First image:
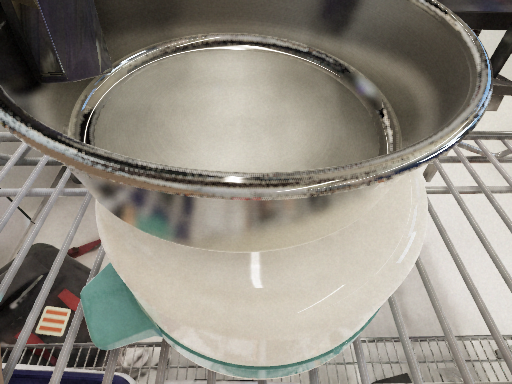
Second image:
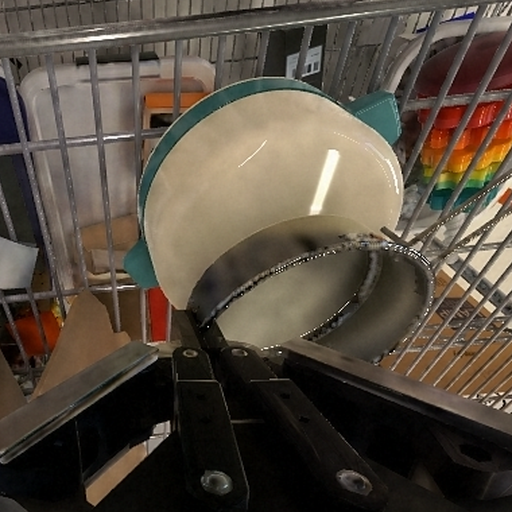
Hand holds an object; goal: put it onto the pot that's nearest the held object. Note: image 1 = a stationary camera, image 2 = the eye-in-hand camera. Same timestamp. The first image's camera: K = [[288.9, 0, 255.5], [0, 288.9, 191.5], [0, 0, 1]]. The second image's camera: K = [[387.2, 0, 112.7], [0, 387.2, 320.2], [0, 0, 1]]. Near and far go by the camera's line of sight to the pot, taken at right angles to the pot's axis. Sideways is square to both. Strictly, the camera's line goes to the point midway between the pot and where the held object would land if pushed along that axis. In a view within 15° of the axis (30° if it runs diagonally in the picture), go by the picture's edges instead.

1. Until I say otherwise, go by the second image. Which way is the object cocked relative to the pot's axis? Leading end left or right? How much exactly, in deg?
left, 1°
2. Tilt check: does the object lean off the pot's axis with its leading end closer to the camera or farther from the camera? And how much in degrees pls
closer, 3°
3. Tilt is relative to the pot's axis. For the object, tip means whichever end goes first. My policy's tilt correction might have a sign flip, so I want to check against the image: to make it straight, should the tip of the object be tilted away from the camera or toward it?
The tip should be tilted away from the camera.
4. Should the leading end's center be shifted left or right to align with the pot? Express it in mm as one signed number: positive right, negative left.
9.5
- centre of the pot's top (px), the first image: [262, 154]
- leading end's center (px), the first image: [241, 118]
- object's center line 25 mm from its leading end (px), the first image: [243, 28]
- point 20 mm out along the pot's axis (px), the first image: [265, 106]
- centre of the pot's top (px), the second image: [278, 256]
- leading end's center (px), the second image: [276, 294]
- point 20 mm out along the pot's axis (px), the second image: [295, 282]
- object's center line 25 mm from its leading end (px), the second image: [301, 335]
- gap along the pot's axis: 19.9 mm
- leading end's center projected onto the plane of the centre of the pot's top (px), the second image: [261, 268]
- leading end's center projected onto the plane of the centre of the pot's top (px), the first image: [242, 167]
